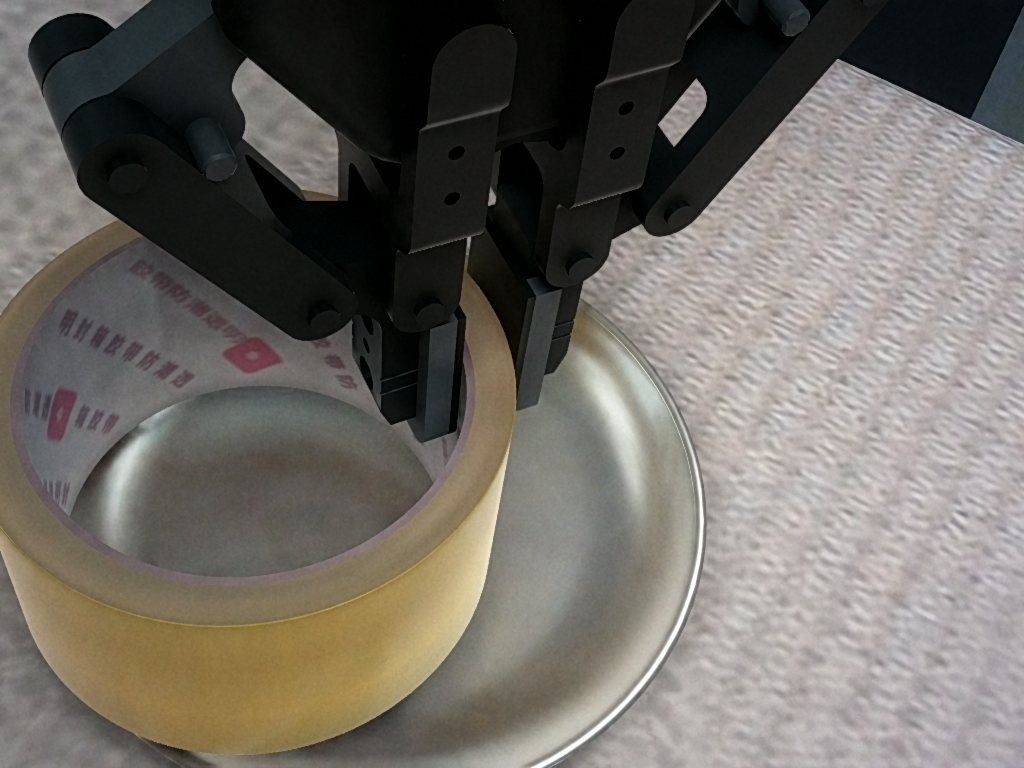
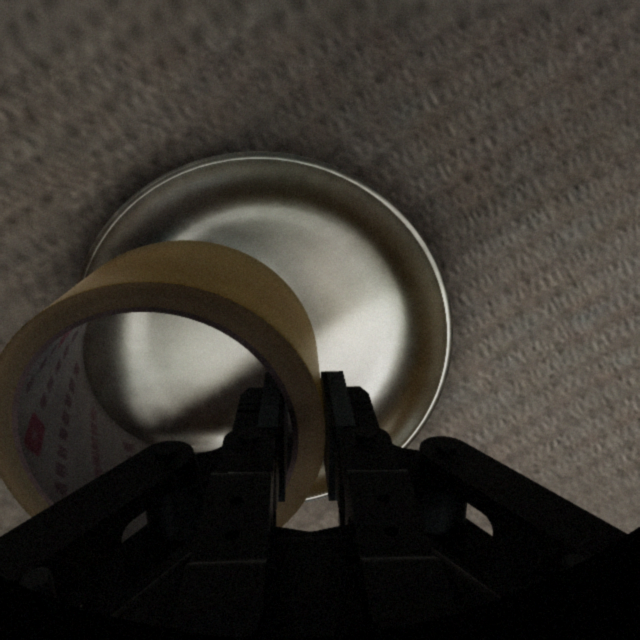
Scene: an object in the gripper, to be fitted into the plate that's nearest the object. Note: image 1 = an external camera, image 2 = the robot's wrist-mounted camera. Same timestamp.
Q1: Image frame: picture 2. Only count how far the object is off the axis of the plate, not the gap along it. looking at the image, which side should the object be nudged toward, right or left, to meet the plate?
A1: right
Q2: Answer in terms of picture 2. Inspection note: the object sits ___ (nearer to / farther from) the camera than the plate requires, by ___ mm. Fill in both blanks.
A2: Farther from, 12.6 mm
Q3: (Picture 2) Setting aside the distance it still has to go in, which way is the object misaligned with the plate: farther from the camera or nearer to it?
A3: Farther
